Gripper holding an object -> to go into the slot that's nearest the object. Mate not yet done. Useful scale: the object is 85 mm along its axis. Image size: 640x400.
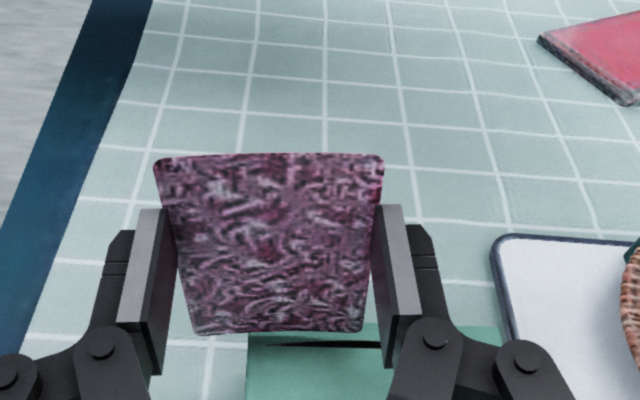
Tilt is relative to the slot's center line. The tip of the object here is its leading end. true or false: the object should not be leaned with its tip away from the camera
true
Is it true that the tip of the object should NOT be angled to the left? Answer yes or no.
no
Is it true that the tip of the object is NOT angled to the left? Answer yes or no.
yes
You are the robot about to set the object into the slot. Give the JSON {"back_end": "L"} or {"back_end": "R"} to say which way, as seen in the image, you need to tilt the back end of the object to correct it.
{"back_end": "R"}
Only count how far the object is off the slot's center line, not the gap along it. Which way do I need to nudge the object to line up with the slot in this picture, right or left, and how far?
Right, 29 mm
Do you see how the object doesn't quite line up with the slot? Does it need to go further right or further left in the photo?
It needs to go further right.
